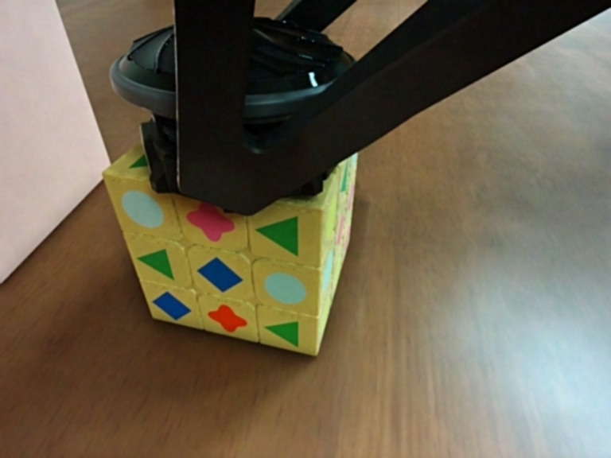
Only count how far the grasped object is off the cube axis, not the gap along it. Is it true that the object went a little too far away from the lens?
No
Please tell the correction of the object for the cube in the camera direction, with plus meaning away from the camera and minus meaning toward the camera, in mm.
+14.5 mm
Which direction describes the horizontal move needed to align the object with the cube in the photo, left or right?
Right
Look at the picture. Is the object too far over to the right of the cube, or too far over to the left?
left
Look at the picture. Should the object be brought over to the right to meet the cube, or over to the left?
right
